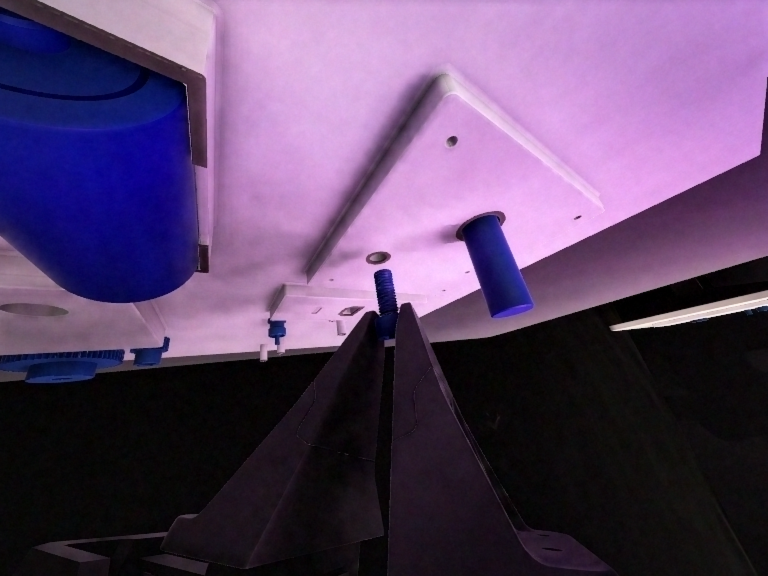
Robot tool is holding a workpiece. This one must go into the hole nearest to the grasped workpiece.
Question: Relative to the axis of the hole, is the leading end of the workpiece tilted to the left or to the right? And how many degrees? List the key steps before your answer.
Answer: Leading end at (382, 273)
20 mm back along its center line: (390, 316)
If it were straight, that would be at (390, 316)
The difference has a component of 0.7 px to the left
At about 2.43 px/mm, that's 0.7 / 2.43 = 0.3 mm
Its back end leans asin(0.3 / 20) = 1° that way, so its leading end points to the right
Answer: 1° right

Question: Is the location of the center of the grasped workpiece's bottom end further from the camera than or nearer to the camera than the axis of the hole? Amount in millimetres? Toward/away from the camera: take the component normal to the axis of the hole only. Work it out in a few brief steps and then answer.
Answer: Leading end at (382, 273), hole at (378, 258)
Gap along the axis ≈ 12.7 mm
Pushed straight in, it lands at (378, 248)
Its miss has a component of 9.9 px nearer to the camera
Scale that way ≈ 1.05 px/mm
Offset = 9.9 / 1.05 = 9.4 mm
Answer: 9.4 mm nearer

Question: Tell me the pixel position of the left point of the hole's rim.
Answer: (369, 259)

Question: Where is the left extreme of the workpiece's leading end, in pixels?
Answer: (373, 274)

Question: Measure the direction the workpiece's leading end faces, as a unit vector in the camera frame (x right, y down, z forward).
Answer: [-0.16, -0.93, 0.34]
